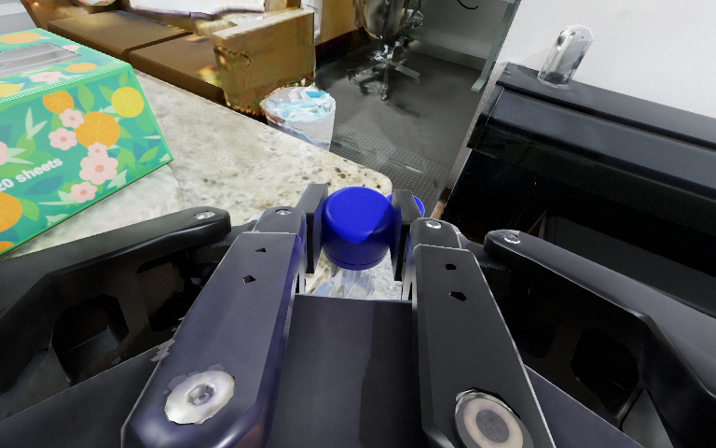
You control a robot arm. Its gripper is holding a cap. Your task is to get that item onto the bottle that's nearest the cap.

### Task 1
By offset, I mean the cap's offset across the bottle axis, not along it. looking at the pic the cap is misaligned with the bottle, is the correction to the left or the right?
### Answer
to the right

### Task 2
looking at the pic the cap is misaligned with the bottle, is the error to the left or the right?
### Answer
to the left

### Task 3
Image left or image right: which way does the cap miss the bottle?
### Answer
Image left

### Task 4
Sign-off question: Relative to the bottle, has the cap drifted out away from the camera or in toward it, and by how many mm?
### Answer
In toward the camera, 2.7 mm

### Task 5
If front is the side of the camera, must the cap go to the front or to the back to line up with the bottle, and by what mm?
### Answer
To the back, 2.7 mm.

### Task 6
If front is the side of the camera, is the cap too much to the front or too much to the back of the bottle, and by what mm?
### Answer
Too much to the front, 2.7 mm.
